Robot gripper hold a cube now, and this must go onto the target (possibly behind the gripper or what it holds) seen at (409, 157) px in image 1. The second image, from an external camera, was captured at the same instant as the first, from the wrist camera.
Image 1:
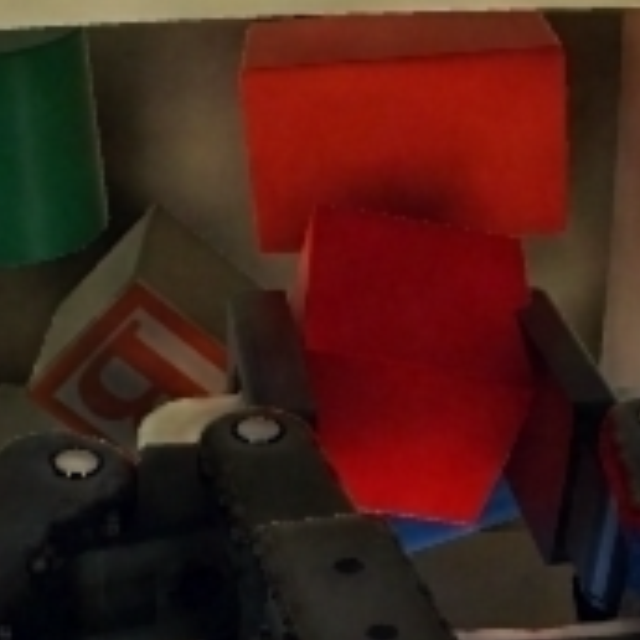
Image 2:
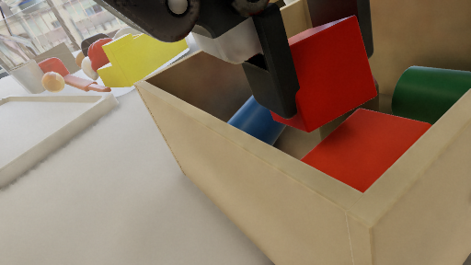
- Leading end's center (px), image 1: (396, 293)
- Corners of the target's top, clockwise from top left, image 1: (237, 75), (567, 49), (569, 236), (258, 259)
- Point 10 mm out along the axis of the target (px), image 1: (414, 184)
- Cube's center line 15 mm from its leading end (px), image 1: (396, 368)
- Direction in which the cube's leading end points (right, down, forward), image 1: [0.13, -0.61, 0.78]
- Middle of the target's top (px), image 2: (357, 147)
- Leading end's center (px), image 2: (320, 109)
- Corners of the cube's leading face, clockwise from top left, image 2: (273, 121), (330, 91), (379, 95), (308, 134)
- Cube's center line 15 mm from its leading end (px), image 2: (308, 74)
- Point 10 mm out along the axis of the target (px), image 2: (355, 125)
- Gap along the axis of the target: 10.1 mm
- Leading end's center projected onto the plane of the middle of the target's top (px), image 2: (324, 130)
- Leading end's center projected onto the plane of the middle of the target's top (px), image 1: (393, 262)

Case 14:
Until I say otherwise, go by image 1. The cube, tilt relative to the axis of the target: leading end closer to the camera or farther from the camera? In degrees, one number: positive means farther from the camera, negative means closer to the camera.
-14

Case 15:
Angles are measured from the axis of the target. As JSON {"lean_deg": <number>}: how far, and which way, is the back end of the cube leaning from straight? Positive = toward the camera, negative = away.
{"lean_deg": -14}

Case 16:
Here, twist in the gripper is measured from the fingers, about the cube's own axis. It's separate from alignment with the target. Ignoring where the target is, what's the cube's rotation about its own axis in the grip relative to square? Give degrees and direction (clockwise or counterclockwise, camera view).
6° clockwise

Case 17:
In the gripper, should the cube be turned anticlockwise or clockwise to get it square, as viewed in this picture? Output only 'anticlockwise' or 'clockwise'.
anticlockwise

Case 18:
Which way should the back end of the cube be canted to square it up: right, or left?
It should be canted right.

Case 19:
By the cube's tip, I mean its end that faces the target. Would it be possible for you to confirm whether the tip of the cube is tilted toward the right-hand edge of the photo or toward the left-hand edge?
It is tilted toward the right-hand edge.

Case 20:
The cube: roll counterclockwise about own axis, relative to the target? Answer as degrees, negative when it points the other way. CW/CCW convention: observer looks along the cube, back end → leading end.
-16

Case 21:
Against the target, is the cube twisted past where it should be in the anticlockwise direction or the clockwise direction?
clockwise

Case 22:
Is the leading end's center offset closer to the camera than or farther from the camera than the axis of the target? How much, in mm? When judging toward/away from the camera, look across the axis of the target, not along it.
16.5 mm farther

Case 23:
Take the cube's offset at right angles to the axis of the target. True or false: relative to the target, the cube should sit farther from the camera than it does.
False
